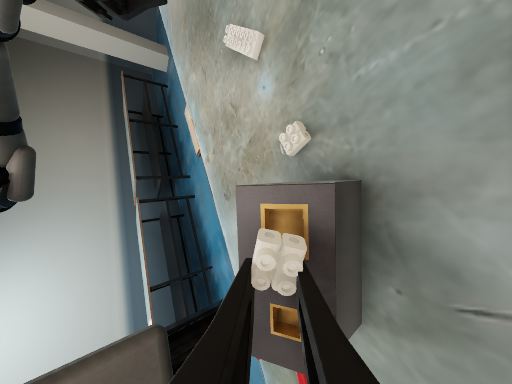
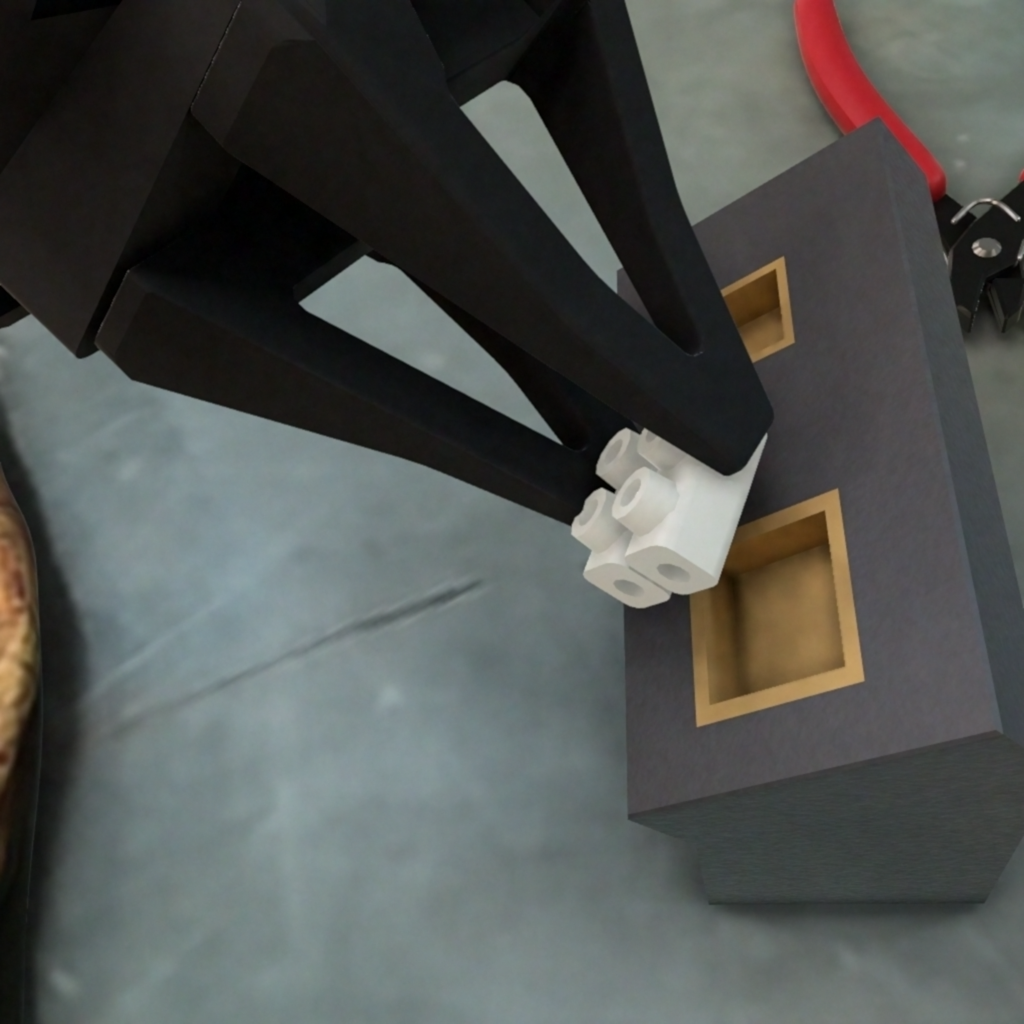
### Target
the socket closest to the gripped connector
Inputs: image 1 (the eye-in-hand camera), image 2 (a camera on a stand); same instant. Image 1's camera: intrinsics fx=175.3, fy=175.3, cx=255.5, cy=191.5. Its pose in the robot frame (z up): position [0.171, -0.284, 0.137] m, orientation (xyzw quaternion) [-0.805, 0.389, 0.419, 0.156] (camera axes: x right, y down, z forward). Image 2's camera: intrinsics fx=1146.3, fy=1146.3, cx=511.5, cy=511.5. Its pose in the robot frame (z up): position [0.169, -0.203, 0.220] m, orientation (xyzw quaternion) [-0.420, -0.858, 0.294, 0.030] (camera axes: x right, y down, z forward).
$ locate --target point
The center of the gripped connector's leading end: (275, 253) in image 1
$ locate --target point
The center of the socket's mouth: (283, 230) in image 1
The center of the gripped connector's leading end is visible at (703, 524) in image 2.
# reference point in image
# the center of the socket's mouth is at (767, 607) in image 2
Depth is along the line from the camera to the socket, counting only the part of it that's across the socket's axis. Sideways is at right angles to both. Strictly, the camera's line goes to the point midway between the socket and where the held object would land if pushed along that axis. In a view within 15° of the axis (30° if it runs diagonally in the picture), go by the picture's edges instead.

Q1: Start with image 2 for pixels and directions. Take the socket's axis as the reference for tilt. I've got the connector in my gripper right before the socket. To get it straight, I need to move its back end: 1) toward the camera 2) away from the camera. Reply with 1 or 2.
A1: 1
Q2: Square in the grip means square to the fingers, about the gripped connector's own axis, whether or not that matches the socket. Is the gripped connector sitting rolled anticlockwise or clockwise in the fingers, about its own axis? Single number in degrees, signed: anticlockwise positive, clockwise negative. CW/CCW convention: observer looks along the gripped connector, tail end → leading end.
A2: -14.9
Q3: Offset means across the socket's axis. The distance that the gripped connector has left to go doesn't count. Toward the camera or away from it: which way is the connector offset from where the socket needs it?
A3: Away
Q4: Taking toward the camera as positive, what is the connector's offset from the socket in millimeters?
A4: -4.3 mm
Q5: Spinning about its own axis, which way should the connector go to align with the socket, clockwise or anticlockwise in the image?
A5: It should go anticlockwise.
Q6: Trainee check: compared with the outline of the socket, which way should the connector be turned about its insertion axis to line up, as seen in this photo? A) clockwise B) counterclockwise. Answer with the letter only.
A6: B
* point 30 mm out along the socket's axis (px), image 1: (267, 251)
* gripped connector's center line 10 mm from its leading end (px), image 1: (276, 268)
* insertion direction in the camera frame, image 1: [0.36, -0.07, 0.93]
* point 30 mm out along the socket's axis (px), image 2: (640, 526)
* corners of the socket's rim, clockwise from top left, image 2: (700, 557), (825, 509), (845, 666), (709, 705)
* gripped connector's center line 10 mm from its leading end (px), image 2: (647, 488)
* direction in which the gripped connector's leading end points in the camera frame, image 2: [0.81, 0.51, 0.29]
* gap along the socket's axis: 16.2 mm
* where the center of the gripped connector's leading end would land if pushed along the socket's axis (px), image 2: (766, 567)
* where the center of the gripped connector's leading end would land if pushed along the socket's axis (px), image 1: (283, 241)
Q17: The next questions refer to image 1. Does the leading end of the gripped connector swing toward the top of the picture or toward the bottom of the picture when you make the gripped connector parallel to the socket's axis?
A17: down
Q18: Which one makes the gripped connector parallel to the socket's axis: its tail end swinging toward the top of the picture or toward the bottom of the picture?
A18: up
